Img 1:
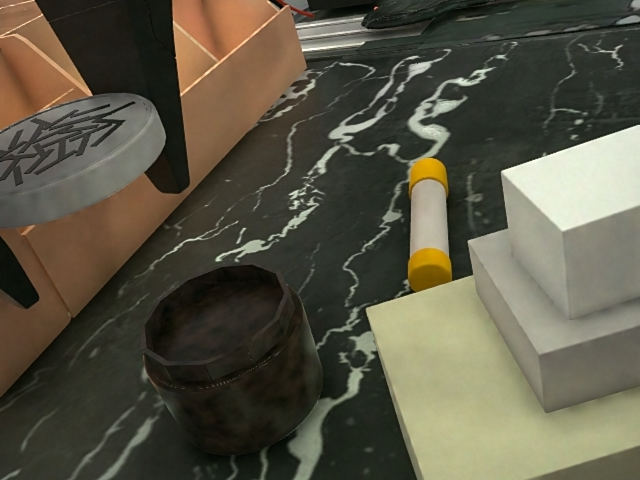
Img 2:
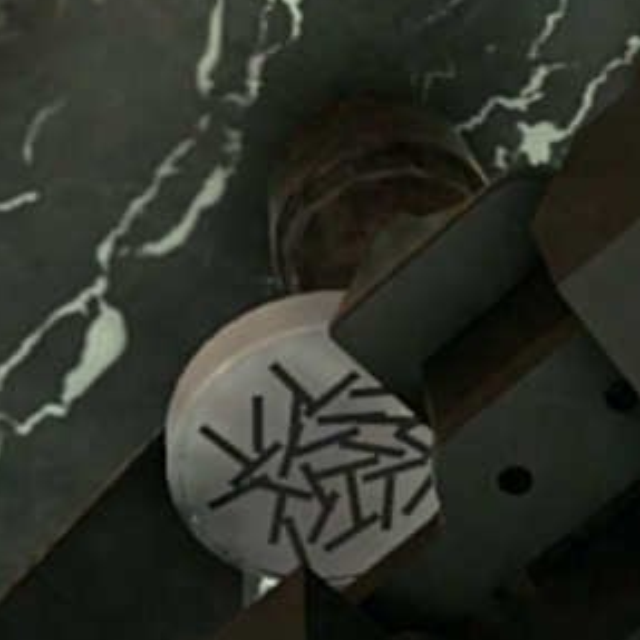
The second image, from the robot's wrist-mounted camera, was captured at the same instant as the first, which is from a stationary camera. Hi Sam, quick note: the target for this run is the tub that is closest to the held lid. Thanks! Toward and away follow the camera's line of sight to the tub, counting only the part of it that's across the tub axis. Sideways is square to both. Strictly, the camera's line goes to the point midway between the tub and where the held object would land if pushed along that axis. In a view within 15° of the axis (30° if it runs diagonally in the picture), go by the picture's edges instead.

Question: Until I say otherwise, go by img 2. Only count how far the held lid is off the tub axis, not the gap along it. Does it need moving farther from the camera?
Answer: Yes.

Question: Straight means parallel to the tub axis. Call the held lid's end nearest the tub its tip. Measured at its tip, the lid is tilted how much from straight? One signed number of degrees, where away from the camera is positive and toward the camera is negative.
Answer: -2.9°

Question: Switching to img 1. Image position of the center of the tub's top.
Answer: x=213, y=309

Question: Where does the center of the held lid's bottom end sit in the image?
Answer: x=69, y=169

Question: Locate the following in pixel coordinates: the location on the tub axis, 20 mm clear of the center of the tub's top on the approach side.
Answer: x=186, y=249

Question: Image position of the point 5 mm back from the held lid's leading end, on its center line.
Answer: x=59, y=151

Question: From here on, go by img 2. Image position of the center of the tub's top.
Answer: x=394, y=266

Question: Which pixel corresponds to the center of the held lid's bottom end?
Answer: x=325, y=422

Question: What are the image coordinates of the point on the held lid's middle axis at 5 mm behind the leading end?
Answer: x=330, y=447

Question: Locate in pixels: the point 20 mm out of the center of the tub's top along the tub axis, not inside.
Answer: x=413, y=330

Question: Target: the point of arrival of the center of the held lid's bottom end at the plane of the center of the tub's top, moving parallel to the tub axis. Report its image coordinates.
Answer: x=298, y=251

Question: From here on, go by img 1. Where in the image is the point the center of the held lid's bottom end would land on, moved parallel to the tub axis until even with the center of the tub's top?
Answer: x=149, y=320

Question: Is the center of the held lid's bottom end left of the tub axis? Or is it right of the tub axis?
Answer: Left

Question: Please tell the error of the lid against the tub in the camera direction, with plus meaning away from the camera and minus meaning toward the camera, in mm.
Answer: +9.2 mm
